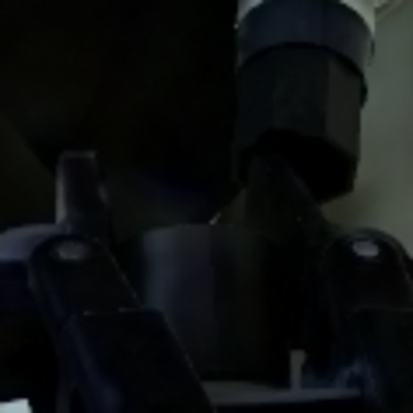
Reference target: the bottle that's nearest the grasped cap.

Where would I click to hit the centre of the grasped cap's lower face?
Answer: (188, 264)
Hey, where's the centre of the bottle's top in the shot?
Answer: (293, 170)
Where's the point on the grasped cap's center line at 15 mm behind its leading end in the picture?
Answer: (193, 344)
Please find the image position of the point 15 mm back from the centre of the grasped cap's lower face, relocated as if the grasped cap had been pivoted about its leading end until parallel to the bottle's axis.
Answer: (173, 339)
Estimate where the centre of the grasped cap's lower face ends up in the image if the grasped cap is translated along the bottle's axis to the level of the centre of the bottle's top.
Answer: (210, 143)
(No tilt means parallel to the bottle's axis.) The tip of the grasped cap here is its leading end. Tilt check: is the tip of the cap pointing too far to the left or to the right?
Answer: left
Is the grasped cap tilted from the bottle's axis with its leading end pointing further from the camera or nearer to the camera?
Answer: nearer
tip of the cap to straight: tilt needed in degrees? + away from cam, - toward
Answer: +6.6°
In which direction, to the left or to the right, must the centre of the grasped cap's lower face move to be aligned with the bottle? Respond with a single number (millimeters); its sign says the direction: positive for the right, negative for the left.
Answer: 17
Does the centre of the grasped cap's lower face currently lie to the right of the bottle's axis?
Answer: no
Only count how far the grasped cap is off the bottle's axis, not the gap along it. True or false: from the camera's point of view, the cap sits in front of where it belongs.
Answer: True
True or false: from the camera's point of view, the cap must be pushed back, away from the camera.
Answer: True
